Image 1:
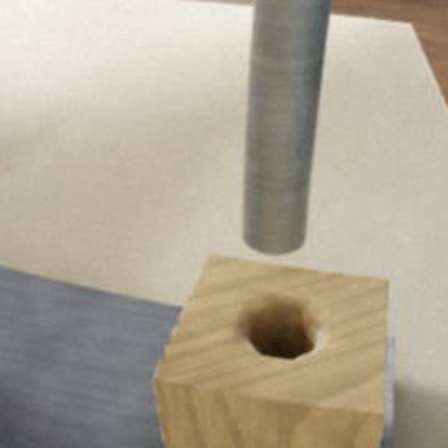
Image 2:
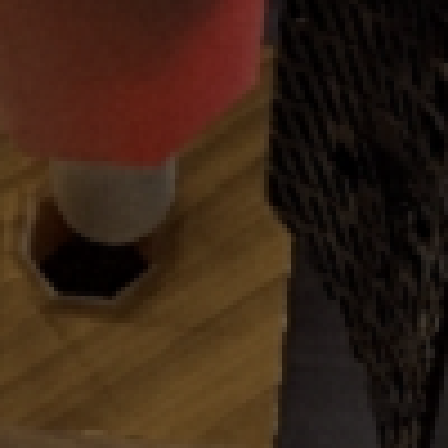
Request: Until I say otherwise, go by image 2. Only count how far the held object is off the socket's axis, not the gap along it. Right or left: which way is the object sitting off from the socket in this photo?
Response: right

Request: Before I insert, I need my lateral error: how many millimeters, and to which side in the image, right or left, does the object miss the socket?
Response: 1.8 mm, right

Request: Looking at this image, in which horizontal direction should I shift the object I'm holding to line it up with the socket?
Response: To the left.

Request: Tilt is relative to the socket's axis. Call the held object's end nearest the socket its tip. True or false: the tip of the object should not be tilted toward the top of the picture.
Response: False

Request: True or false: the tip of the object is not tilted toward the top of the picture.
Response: True

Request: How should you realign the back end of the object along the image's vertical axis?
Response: Tilt it down
